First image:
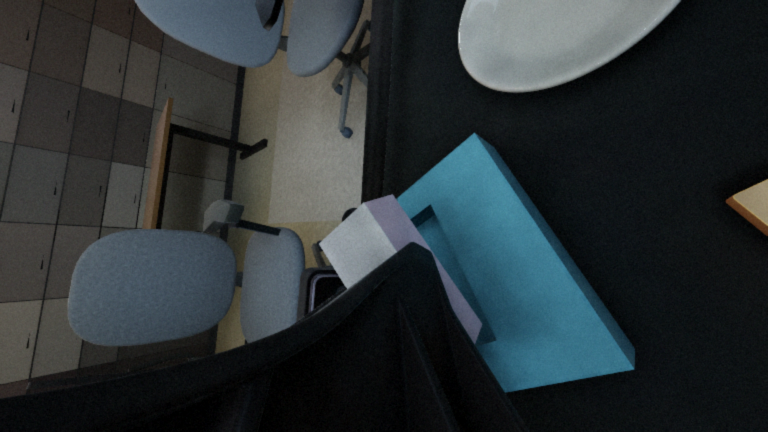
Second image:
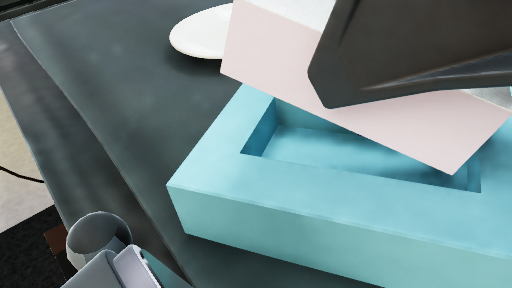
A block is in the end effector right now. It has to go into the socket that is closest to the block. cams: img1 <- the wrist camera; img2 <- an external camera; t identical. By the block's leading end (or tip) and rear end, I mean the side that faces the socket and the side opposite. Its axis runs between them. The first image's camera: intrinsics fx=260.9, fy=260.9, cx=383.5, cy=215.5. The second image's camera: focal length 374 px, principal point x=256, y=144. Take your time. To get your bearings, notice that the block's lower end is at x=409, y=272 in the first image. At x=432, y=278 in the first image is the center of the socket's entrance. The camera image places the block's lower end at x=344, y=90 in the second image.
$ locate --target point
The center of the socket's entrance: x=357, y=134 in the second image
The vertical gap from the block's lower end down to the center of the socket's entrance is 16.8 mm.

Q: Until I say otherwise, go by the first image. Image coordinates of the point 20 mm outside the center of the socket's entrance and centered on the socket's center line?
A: x=408, y=281
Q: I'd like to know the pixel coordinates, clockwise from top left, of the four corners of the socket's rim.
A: x=387, y=236, x=430, y=204, x=496, y=340, x=433, y=359
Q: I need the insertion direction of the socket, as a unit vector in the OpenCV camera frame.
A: [0.69, 0.11, 0.71]
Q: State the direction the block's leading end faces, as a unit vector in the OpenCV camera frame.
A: [0.52, -0.21, 0.83]
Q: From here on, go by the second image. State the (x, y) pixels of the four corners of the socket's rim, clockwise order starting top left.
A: x=274, y=95, x=476, y=115, x=481, y=193, x=239, y=153
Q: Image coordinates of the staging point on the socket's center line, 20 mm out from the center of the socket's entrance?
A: x=359, y=82
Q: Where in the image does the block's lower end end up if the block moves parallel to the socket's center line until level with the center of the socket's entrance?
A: x=343, y=132
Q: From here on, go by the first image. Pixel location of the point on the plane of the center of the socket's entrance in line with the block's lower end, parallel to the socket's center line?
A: x=428, y=270
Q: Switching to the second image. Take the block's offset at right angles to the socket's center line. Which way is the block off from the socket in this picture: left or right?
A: left
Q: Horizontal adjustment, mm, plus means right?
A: 4.4 mm
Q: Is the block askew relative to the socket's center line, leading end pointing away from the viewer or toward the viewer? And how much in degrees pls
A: away, 3.5 deg
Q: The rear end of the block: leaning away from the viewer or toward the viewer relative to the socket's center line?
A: toward
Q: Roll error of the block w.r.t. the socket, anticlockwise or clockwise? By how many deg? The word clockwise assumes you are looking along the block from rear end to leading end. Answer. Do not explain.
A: clockwise, 0.1 deg
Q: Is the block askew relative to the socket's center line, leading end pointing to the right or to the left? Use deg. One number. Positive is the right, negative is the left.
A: -21.6
